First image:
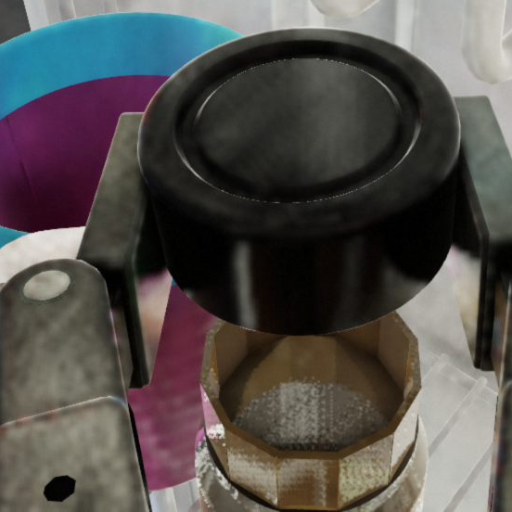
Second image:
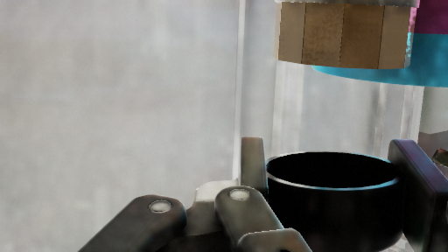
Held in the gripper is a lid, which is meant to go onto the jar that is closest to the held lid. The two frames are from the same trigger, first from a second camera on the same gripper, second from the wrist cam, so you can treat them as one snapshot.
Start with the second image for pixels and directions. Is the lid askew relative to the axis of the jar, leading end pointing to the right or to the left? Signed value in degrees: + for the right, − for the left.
-4
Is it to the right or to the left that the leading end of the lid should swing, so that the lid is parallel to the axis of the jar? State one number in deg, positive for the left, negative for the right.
-4
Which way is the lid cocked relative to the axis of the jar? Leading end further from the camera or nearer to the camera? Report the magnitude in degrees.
Further, 1 deg
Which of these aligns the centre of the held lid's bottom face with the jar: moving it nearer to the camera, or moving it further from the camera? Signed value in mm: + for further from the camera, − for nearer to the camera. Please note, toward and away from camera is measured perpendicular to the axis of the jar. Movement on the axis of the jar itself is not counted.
-1.9
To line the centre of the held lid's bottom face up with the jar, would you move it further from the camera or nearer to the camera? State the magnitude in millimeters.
Nearer, 1.9 mm
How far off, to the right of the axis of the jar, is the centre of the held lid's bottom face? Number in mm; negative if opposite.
0.2
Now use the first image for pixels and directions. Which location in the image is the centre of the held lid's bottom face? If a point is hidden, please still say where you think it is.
(306, 216)
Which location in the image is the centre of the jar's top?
(309, 359)
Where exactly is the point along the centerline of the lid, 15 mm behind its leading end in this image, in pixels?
(299, 141)
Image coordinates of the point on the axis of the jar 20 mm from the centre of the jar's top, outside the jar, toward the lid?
(310, 280)
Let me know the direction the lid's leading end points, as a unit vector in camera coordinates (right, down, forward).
[0.07, 0.74, 0.67]
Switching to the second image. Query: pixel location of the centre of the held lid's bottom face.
(330, 167)
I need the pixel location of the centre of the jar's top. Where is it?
(340, 61)
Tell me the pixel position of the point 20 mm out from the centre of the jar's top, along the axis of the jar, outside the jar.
(333, 129)
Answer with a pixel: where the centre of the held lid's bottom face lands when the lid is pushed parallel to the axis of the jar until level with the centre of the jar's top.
(340, 61)
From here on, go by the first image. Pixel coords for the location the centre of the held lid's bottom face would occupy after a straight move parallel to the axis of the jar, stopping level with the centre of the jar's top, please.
(306, 351)
